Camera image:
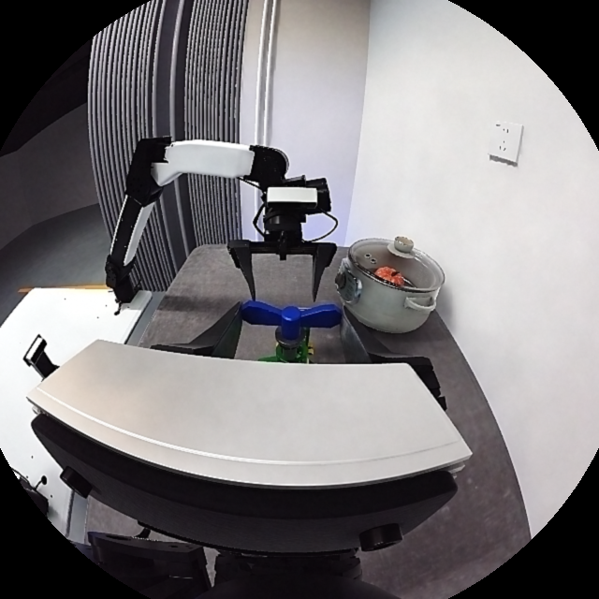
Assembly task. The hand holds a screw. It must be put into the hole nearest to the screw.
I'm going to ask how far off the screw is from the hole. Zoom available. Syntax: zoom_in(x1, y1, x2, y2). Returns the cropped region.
zoom_in(240, 300, 340, 400)
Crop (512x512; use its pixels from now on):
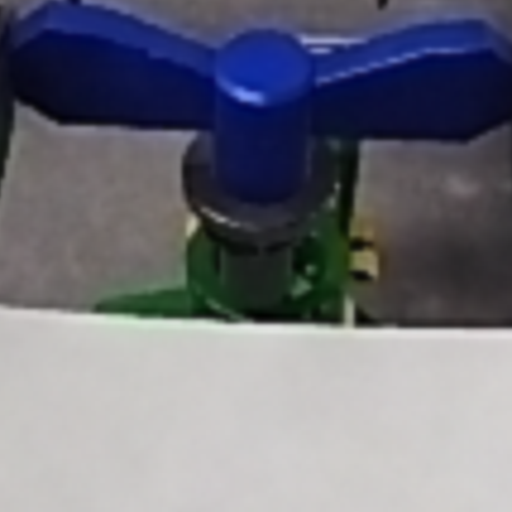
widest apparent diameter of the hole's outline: 111 px
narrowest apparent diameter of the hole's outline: 86 px
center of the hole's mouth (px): [268, 255]
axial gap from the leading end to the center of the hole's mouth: 5 mm
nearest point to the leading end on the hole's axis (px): [269, 238]
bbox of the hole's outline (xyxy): [212, 213, 323, 300]
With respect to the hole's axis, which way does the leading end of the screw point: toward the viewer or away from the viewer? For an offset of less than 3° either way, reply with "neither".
neither
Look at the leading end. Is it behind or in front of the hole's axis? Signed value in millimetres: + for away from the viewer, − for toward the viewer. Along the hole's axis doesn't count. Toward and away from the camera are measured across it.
-10
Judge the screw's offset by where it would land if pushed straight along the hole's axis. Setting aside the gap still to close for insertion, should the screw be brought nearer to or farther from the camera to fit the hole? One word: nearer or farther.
farther
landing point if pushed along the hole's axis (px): [254, 301]
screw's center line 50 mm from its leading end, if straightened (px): [265, 68]
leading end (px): [255, 284]
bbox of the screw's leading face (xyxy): [220, 257, 290, 313]
